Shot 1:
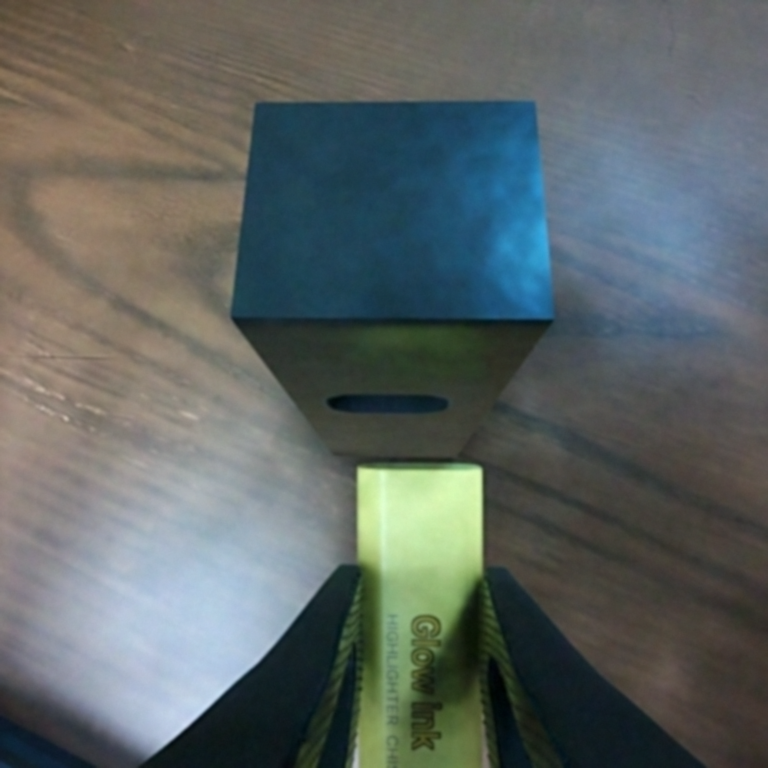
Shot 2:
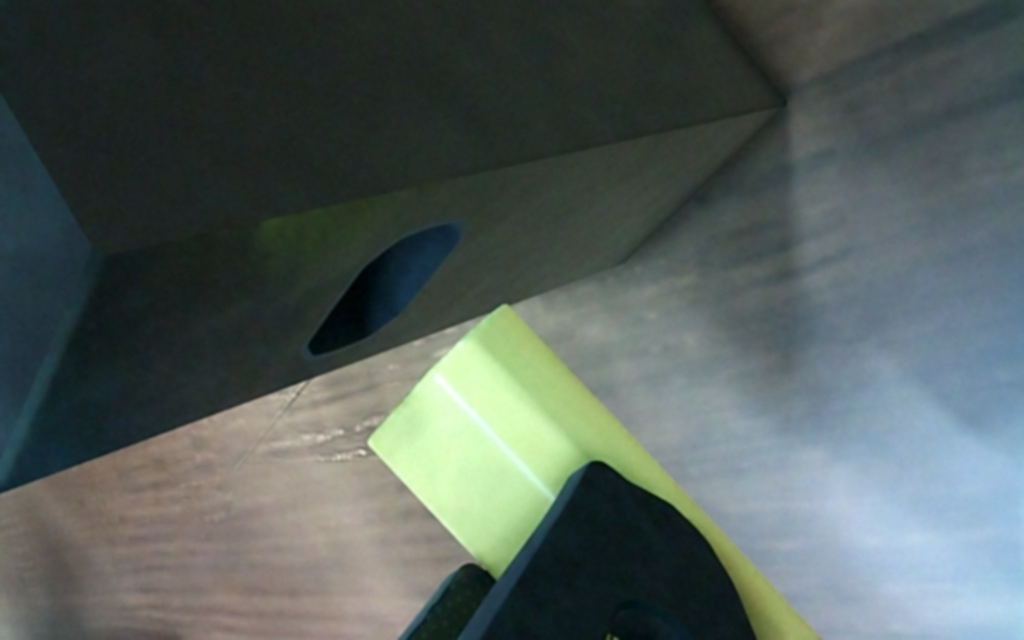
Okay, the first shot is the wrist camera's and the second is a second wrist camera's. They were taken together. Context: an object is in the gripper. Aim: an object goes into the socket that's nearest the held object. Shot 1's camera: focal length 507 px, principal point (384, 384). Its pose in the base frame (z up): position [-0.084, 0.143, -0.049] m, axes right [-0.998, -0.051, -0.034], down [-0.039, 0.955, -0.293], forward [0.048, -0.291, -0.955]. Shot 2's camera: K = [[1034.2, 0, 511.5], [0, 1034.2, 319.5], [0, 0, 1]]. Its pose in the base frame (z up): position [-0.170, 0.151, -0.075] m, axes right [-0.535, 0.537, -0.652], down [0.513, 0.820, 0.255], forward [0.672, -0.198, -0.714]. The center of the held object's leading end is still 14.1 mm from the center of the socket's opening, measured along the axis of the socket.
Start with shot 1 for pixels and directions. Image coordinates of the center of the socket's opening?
(387, 404)
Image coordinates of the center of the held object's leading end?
(419, 466)
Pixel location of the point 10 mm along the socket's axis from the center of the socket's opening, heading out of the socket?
(386, 450)
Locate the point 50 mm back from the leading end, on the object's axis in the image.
(419, 732)
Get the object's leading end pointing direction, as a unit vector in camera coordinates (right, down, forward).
[0.00, -1.00, 0.07]
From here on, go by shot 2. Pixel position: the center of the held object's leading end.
(433, 375)
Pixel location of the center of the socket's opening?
(383, 292)
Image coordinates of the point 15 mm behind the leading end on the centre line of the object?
(528, 475)
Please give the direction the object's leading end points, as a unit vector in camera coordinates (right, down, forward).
[-0.69, -0.72, 0.06]
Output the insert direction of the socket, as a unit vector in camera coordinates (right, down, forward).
[-0.55, -0.80, 0.22]
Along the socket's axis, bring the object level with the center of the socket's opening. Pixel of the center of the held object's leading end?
(366, 273)
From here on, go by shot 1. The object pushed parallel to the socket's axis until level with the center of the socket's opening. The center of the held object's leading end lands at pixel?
(419, 396)
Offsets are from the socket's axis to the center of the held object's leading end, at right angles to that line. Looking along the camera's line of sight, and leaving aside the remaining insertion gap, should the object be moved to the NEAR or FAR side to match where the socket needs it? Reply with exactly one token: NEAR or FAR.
FAR
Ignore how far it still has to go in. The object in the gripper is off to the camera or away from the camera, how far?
To the camera, 6.6 mm.
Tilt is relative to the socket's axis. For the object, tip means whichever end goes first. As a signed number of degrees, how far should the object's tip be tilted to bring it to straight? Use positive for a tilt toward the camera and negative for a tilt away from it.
-13°
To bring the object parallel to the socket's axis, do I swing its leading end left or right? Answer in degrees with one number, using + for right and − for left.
0
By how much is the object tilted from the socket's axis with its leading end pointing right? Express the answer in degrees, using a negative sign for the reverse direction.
0
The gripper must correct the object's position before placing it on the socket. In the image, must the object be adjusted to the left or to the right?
To the left
